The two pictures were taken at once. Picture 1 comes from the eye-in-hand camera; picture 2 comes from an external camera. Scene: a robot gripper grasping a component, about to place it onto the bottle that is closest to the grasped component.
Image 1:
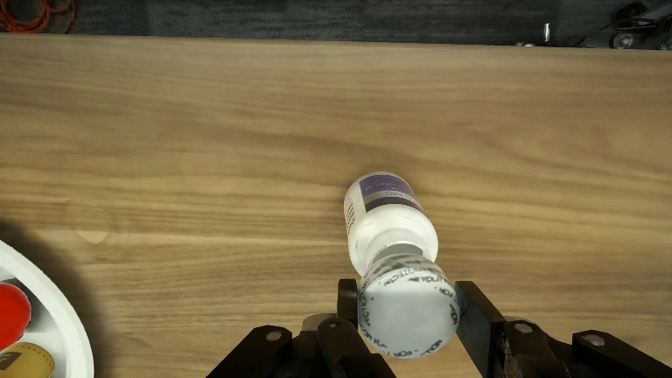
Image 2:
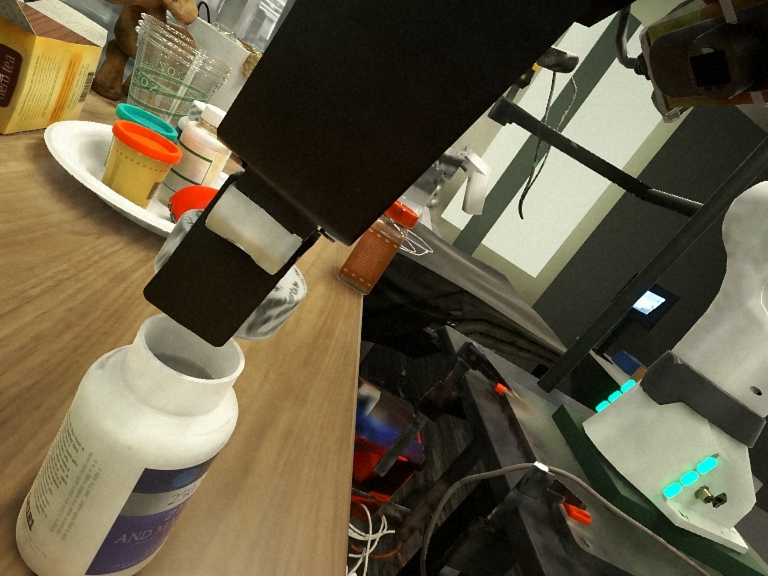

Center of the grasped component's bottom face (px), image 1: (402, 293)
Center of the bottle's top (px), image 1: (401, 270)
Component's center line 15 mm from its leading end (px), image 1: (409, 313)
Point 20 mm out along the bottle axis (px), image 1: (409, 296)
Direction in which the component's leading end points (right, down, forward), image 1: [0.01, -0.25, 0.97]
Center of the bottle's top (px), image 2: (195, 345)
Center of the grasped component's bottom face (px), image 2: (219, 296)
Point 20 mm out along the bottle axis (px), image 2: (224, 292)
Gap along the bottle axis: 17 mm
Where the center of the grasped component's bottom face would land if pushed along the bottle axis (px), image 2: (194, 340)
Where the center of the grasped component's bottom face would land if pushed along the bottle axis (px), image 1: (396, 272)
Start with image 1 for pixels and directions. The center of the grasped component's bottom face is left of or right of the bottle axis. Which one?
Left
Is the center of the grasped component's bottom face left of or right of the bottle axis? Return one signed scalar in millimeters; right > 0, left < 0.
-2
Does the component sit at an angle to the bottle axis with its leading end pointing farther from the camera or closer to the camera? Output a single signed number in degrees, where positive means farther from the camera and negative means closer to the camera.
6
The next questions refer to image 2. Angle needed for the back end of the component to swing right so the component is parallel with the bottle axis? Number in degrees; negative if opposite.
-6
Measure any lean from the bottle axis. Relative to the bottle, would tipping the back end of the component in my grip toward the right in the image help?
No
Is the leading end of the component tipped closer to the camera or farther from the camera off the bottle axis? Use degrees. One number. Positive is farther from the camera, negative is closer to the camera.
-1
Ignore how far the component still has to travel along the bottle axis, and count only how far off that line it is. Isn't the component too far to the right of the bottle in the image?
No
